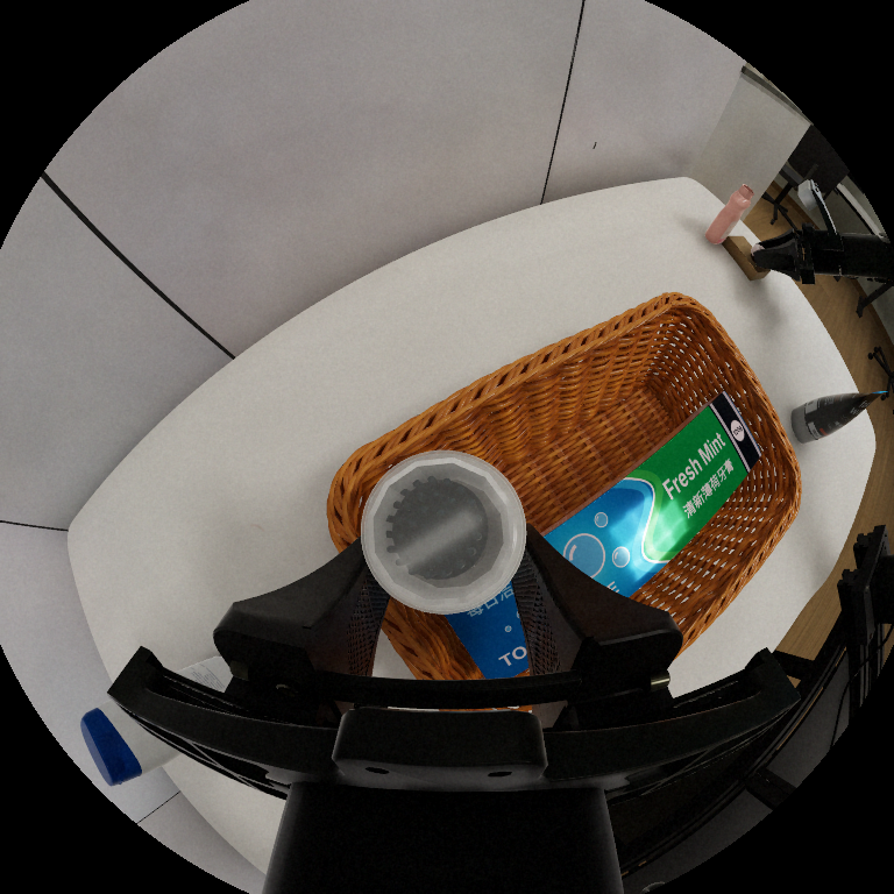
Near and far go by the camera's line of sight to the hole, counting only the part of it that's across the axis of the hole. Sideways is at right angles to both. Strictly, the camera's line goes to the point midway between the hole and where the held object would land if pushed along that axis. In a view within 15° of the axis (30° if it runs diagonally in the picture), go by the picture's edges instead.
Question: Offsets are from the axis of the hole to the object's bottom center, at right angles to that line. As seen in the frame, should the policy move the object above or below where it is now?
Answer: Below
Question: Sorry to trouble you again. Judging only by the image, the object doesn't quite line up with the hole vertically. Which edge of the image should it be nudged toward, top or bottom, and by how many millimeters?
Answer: Bottom, 4.5 mm
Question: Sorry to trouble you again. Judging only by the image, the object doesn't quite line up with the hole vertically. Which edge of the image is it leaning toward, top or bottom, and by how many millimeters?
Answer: Top, 4.5 mm
